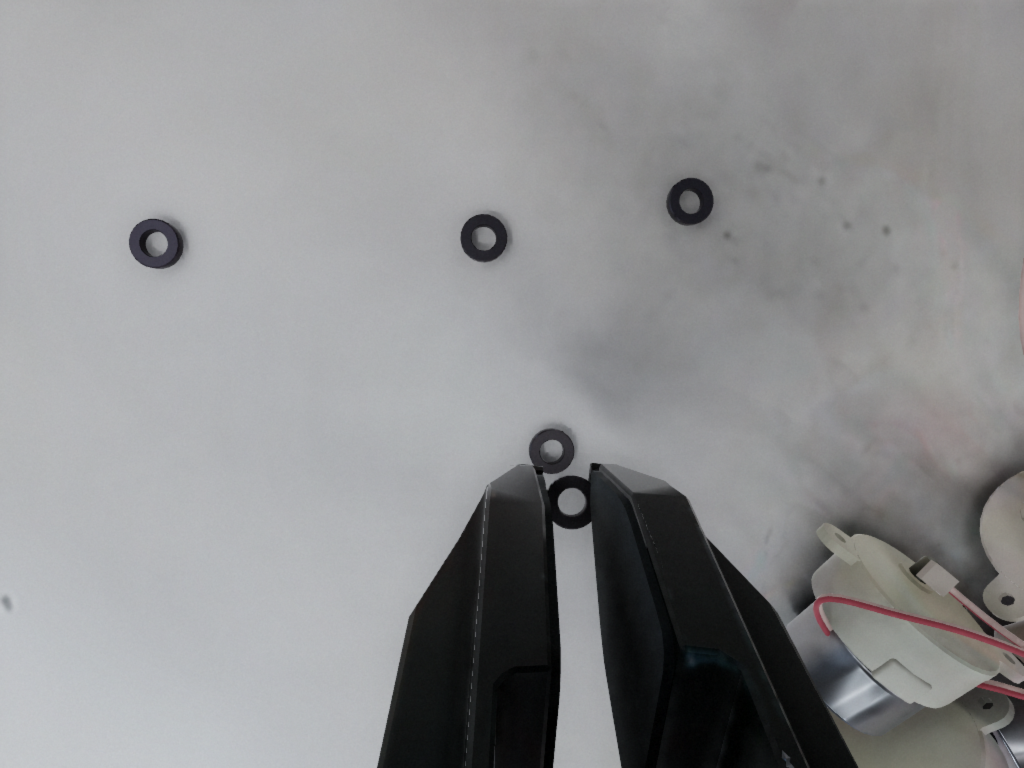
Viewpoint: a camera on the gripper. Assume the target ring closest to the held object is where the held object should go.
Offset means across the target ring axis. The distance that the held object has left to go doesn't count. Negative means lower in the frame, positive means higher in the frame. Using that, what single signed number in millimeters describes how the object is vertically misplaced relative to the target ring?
-5.6 mm

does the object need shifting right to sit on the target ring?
no

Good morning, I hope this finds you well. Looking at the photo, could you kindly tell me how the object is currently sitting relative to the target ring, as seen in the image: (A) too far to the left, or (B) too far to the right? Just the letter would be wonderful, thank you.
B
